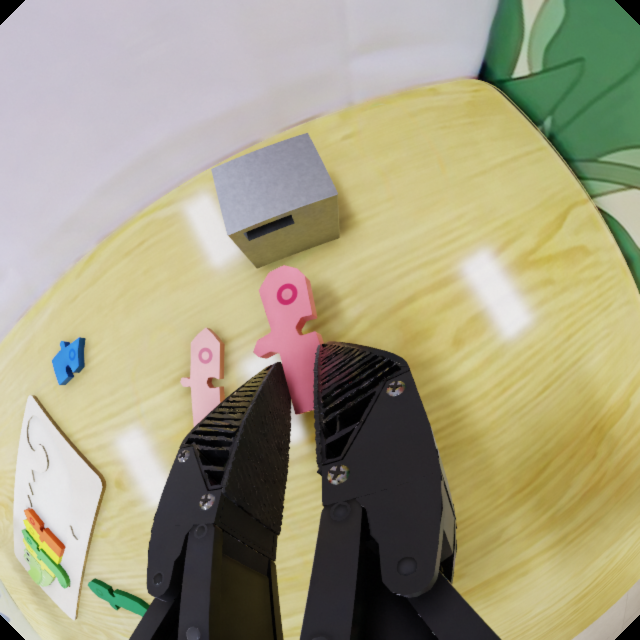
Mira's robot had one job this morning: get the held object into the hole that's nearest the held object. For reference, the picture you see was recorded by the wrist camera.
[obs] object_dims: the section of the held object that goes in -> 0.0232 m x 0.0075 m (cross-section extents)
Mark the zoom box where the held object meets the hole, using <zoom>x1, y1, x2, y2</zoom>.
<zoom>150, 130, 440, 420</zoom>
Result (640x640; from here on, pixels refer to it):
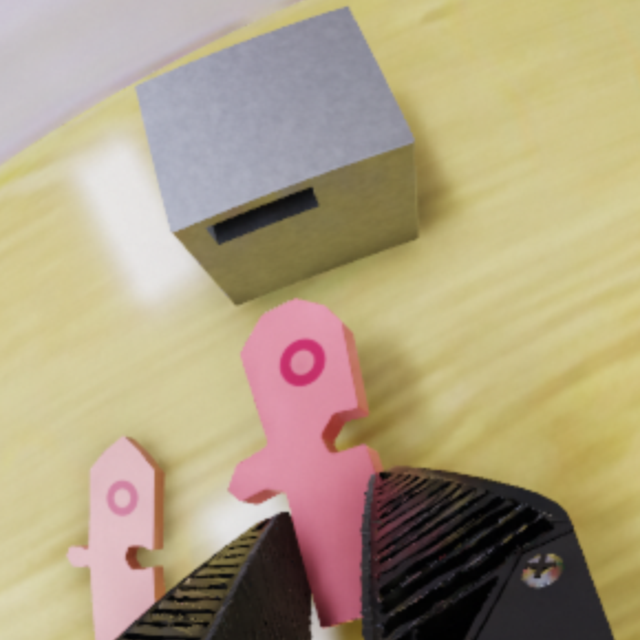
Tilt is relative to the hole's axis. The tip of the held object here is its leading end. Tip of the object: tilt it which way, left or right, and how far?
3° to the left
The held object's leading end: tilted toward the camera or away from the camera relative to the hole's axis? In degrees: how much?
Away, 8°
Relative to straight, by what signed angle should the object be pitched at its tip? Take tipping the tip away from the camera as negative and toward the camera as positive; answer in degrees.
+8°
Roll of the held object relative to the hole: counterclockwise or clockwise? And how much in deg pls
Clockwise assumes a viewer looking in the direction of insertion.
Counterclockwise, 11°
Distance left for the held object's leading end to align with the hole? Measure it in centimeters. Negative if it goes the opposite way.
-0.19
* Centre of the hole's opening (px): (263, 216)
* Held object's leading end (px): (286, 311)
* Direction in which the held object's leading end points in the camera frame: [-0.29, -0.91, 0.30]
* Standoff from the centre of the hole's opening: 2.42 cm
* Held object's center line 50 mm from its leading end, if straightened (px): (364, 534)
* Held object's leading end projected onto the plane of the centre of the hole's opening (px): (255, 218)
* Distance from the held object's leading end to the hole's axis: 0.19 cm
